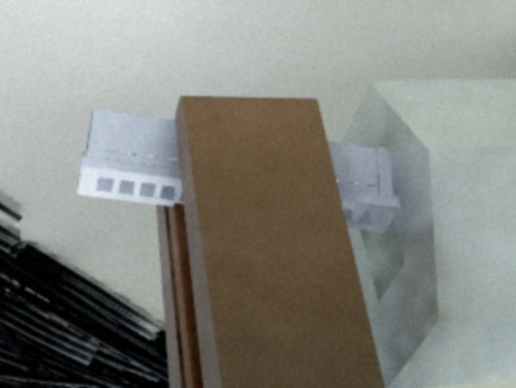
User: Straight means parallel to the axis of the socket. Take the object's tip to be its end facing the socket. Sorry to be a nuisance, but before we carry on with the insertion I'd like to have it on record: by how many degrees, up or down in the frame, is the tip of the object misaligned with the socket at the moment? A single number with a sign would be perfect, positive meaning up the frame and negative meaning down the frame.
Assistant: -10°
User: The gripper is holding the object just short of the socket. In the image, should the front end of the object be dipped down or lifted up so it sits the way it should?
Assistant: up
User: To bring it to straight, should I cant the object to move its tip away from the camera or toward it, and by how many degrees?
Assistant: Tip away from the camera, 7°
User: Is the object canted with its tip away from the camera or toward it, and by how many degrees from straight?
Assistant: Tip toward the camera, 7°
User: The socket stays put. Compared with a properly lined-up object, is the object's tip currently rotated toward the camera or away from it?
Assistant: The tip is rotated 7° toward the camera.
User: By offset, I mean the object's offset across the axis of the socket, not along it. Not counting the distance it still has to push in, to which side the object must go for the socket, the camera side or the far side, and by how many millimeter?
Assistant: To the far side, 5.3 mm.
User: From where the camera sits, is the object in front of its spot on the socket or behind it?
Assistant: in front
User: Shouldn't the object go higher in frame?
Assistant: No
